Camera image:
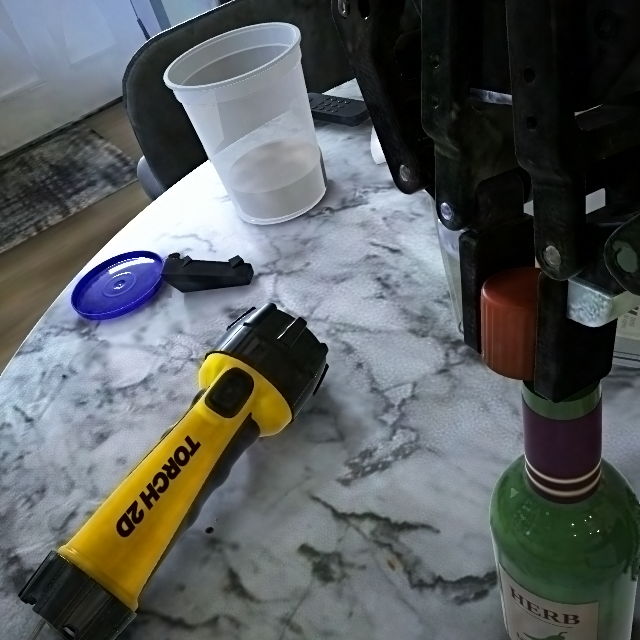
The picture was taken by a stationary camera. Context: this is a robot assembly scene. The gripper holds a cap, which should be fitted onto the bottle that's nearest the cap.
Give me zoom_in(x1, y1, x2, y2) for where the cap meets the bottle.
zoom_in(380, 240, 640, 500)
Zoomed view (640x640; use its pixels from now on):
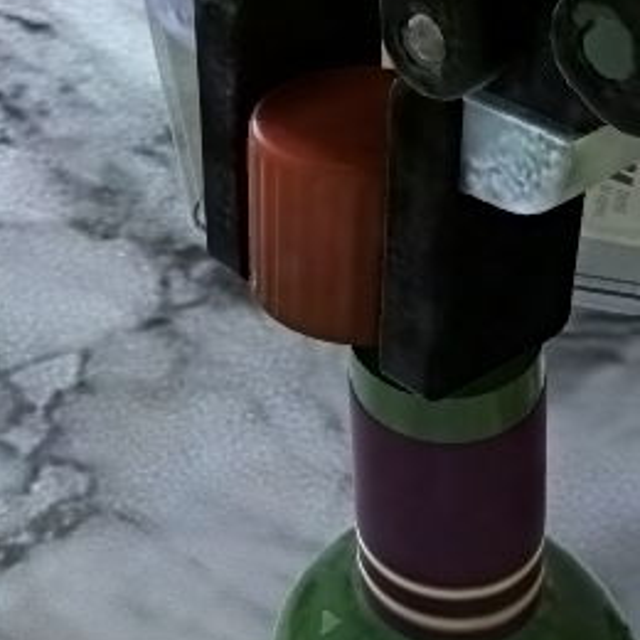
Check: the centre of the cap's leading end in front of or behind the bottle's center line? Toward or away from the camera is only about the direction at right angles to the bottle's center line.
Behind
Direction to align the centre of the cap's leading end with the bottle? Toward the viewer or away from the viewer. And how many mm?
Toward, 4 mm
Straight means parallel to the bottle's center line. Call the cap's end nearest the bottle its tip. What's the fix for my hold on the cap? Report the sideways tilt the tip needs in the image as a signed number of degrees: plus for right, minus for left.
4°
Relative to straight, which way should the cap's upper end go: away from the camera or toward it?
Its upper end should go toward the camera.
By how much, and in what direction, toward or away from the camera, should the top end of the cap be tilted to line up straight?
11° toward the camera
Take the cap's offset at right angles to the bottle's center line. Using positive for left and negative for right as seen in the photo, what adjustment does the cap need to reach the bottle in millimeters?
-9 mm
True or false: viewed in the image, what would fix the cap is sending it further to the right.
True
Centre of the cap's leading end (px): [359, 282]
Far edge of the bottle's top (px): [439, 258]
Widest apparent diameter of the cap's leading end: 222 px
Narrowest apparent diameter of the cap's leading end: 124 px
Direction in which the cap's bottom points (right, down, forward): [0.14, 0.84, 0.53]
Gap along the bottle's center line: 3 mm
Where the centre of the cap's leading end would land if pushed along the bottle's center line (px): [360, 301]
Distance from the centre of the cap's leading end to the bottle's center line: 10 mm
